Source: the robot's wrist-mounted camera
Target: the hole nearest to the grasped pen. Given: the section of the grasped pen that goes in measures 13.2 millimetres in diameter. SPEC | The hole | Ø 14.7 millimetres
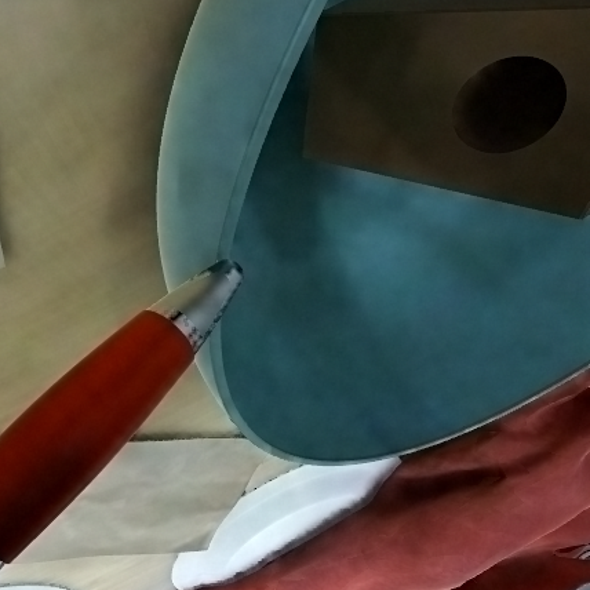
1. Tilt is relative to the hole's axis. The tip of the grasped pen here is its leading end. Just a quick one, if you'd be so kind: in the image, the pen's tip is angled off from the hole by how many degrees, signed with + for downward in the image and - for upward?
-12°
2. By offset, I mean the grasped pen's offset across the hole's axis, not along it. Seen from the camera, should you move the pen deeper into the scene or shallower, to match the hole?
Shallower
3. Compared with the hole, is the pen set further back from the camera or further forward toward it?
Further back
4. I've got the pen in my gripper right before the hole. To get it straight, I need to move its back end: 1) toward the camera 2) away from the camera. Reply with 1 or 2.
1
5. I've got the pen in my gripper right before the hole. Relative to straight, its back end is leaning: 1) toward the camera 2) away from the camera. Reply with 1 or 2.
2
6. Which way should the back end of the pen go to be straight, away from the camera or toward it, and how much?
Toward the camera, 3 degrees.
